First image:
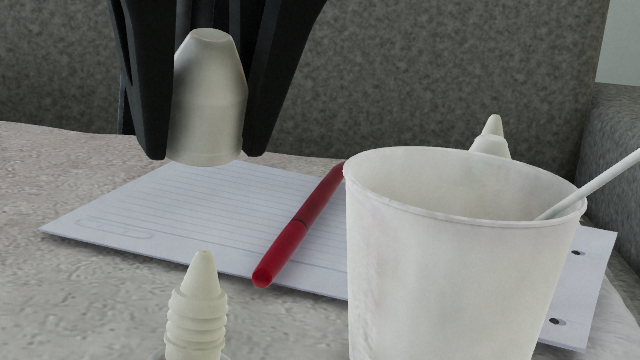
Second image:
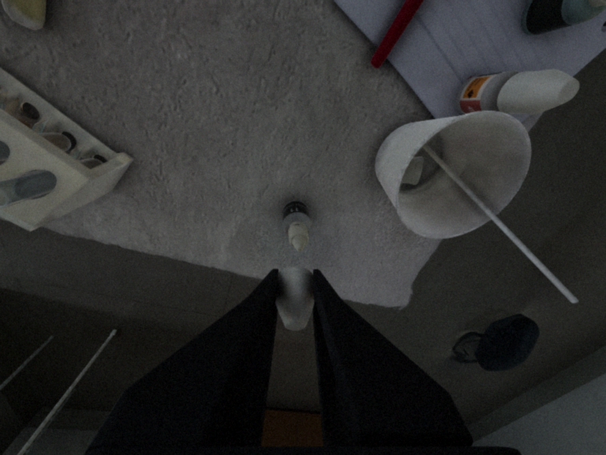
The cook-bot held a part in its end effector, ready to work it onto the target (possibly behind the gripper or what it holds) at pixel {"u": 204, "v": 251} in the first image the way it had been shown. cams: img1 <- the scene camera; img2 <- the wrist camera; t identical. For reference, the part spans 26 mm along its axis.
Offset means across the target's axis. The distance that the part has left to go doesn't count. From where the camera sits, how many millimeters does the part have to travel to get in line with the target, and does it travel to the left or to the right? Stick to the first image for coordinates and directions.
3.7 mm, to the right

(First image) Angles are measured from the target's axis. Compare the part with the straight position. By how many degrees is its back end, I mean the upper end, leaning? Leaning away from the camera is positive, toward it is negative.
-13°

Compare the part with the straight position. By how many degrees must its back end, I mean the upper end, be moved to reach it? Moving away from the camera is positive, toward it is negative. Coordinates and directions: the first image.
+13°

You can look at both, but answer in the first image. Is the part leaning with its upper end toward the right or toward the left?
Its upper end is leaning toward the right.
